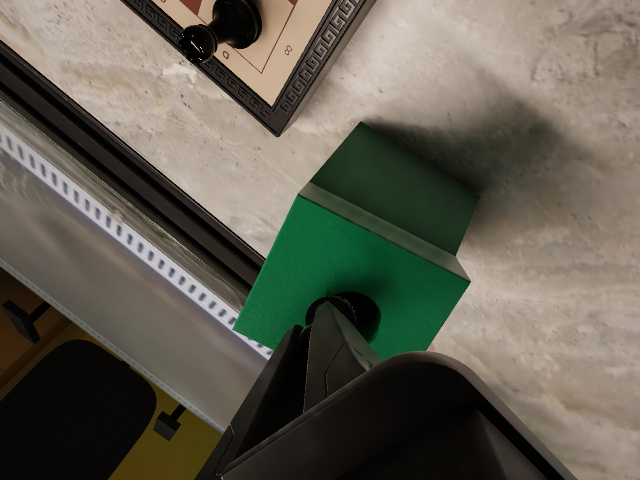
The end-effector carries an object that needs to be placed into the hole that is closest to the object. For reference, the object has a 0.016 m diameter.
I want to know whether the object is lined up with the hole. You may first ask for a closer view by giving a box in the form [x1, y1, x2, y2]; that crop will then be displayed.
[260, 250, 410, 400]
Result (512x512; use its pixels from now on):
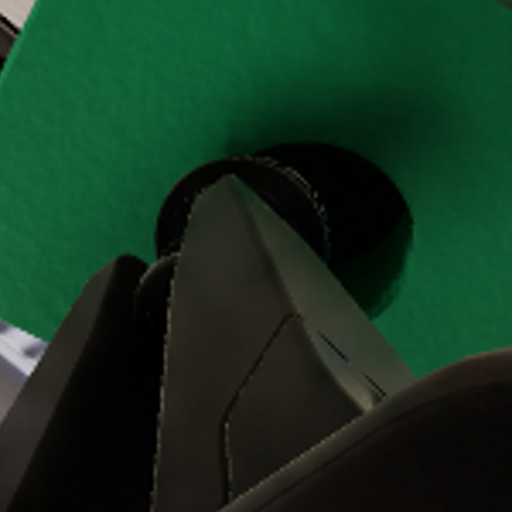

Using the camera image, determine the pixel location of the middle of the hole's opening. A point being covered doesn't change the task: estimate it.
[307, 241]

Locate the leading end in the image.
[252, 232]

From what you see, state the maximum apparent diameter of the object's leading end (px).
166 px

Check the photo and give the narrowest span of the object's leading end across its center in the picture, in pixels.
152 px

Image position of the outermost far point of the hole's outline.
[294, 336]

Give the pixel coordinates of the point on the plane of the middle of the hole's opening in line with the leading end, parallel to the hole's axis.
[254, 223]

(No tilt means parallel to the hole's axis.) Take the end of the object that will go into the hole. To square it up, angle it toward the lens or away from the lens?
Toward the lens

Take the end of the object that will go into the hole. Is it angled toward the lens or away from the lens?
Away from the lens

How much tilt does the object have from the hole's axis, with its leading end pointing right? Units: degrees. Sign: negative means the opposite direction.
11

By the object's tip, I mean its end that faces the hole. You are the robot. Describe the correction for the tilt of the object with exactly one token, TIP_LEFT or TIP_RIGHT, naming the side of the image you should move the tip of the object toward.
TIP_LEFT

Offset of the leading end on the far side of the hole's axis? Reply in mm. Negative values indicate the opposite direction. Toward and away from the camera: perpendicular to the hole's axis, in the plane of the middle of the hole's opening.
-1.1

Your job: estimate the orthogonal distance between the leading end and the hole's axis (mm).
5.3 mm
